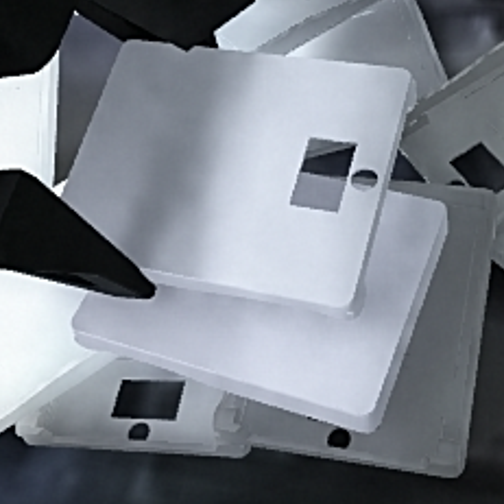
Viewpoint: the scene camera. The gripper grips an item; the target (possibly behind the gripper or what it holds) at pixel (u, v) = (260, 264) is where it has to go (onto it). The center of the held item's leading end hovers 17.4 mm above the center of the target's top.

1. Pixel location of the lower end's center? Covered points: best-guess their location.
x=236, y=175
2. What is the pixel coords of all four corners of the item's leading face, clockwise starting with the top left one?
x=136, y=55, x=420, y=87, x=359, y=324, x=53, y=263
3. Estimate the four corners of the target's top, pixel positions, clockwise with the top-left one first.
x=173, y=142, x=452, y=201, x=373, y=422, x=62, y=328
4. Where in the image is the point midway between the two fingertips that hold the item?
x=175, y=178
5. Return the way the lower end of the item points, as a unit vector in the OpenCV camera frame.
[0.24, 0.48, 0.84]
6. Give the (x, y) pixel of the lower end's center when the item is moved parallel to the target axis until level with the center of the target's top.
x=247, y=214
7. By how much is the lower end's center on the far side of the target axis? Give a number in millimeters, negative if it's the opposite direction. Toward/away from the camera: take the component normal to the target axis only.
17.7
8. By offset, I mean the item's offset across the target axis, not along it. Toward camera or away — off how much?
17.7 mm away from the camera.
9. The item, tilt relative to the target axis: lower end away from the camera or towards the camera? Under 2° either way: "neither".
Away
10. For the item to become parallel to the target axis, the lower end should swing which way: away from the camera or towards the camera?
Towards
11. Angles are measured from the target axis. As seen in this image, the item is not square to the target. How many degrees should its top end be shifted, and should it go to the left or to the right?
8 degrees, to the right
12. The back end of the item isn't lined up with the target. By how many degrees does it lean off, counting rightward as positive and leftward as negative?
-8°
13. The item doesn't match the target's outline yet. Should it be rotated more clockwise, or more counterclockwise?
It should be rotated more clockwise.
